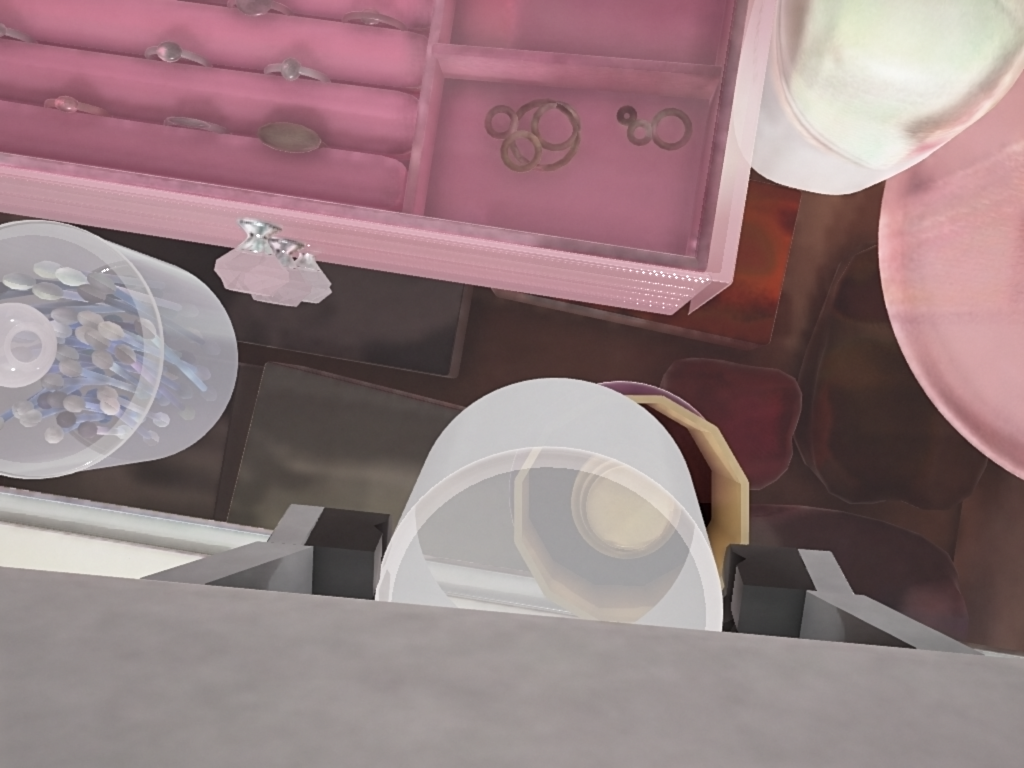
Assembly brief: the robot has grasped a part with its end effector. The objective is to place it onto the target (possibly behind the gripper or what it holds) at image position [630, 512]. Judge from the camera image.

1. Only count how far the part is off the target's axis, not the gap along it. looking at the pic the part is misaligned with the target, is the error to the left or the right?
to the left

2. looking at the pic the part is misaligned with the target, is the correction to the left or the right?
to the right

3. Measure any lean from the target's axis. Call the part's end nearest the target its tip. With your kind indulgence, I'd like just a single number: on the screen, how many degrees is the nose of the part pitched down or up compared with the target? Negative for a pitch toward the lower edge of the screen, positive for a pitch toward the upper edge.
+13°

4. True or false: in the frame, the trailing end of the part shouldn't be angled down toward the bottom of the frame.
True
